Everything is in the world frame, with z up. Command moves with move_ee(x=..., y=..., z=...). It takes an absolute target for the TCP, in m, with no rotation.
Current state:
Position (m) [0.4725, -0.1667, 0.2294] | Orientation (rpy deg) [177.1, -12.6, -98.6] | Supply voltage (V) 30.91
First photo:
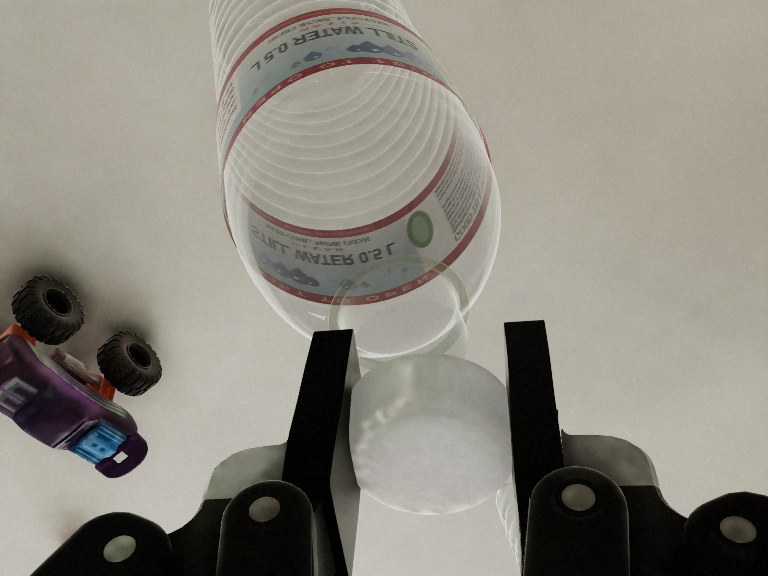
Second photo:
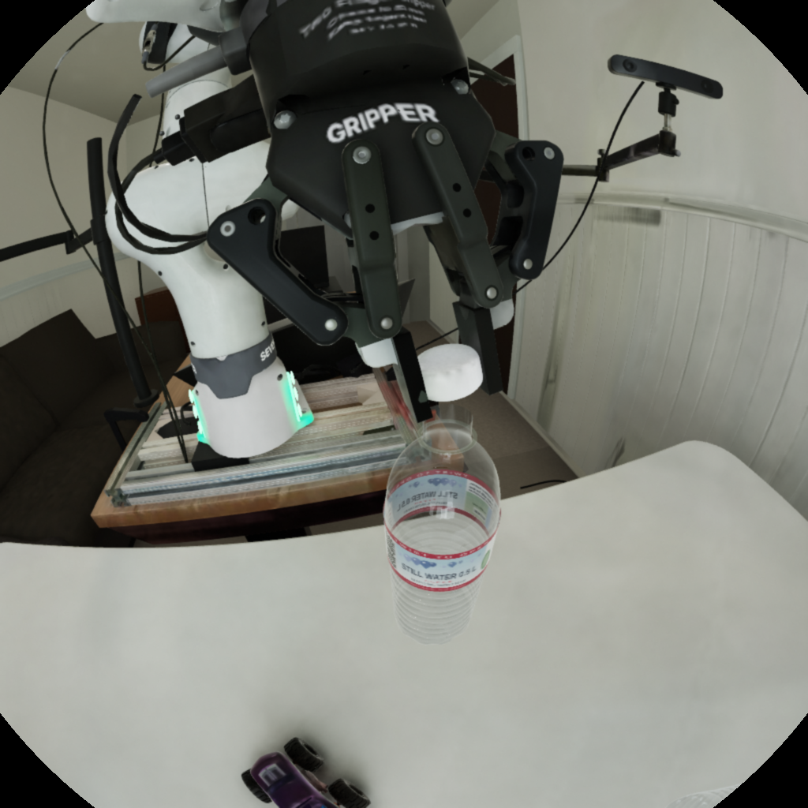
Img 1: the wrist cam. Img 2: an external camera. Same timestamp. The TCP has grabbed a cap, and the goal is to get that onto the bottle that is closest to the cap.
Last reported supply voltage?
30.91 V
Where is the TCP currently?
[0.4725, -0.1667, 0.2294]
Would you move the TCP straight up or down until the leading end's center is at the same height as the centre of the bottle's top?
move_ee(x=0.4725, y=-0.1667, z=0.2123)
